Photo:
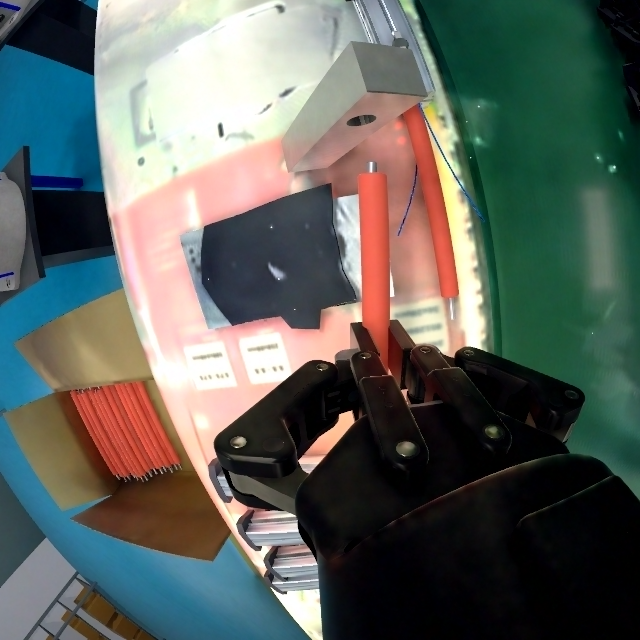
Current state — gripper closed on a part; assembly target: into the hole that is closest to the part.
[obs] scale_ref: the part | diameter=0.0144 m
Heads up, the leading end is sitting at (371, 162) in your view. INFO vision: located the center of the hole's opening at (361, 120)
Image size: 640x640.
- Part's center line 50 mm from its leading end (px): (375, 260)
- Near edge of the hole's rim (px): (360, 115)
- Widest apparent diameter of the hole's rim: 30 px
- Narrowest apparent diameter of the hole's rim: 10 px
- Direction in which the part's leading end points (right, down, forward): [-0.05, -0.96, -0.28]
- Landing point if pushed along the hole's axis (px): (361, 123)
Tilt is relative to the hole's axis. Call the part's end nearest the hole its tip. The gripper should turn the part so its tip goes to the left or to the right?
So the tip goes to the left.
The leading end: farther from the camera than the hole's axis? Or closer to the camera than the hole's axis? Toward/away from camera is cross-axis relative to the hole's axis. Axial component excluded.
Farther
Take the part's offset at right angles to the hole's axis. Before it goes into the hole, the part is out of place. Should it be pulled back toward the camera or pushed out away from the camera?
Pulled back
